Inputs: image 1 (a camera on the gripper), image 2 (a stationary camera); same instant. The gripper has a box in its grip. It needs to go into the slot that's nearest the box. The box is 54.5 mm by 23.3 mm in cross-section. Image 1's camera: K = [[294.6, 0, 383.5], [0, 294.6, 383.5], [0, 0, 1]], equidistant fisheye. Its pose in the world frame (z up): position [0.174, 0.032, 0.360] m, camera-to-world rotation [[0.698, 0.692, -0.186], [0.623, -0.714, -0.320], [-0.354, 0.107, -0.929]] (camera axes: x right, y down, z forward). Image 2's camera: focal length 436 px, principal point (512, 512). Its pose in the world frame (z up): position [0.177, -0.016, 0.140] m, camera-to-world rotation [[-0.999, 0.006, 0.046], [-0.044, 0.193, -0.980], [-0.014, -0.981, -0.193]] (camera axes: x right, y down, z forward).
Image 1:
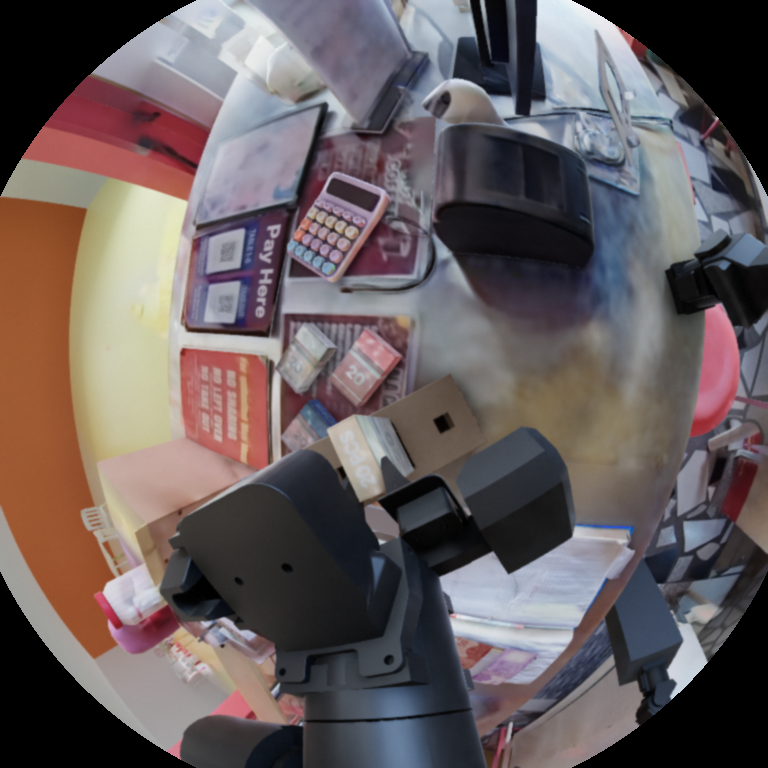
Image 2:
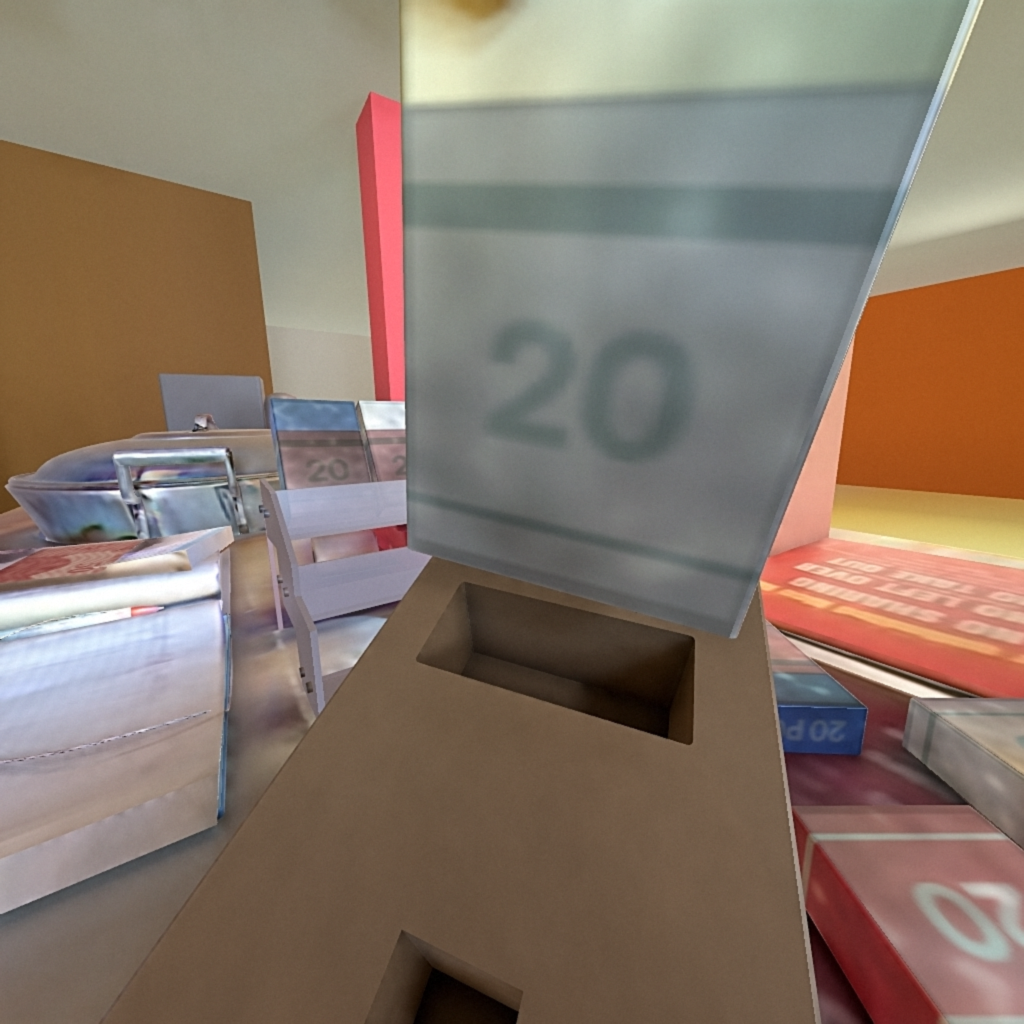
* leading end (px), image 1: (390, 449)
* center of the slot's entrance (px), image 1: (393, 449)
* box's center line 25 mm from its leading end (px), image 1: (382, 451)
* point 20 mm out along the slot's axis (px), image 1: (393, 449)
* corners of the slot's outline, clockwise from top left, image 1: (370, 430), (391, 419), (416, 468), (395, 479)
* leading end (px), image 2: (569, 557)
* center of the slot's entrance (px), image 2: (556, 648)
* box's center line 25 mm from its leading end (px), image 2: (592, 421)
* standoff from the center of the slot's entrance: 24.9 mm
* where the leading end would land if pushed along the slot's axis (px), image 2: (564, 641)
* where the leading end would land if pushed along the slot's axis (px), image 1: (391, 449)

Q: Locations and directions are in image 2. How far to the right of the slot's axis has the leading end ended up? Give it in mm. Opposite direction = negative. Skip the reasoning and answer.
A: 1.6

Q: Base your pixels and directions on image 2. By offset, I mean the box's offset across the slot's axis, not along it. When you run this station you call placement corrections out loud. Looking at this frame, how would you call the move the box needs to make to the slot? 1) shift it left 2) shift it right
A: 1

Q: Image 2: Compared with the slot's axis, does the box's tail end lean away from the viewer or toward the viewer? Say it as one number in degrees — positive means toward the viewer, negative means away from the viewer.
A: -13.0

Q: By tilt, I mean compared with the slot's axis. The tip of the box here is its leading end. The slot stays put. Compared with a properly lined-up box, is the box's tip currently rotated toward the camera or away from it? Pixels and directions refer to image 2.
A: The tip is rotated 13.0° toward the camera.

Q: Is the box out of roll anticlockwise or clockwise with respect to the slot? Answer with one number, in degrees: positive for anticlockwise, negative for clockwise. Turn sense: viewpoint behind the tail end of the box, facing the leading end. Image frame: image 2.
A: -1.0

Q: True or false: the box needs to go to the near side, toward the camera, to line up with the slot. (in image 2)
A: True

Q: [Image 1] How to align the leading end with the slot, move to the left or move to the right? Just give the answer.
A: right

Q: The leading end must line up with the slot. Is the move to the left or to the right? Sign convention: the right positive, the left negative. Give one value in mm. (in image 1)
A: 2.5

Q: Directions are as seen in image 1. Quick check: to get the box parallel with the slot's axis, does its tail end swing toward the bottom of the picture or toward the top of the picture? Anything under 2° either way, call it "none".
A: up

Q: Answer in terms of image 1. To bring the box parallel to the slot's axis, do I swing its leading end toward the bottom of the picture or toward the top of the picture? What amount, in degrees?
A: 3.9° down
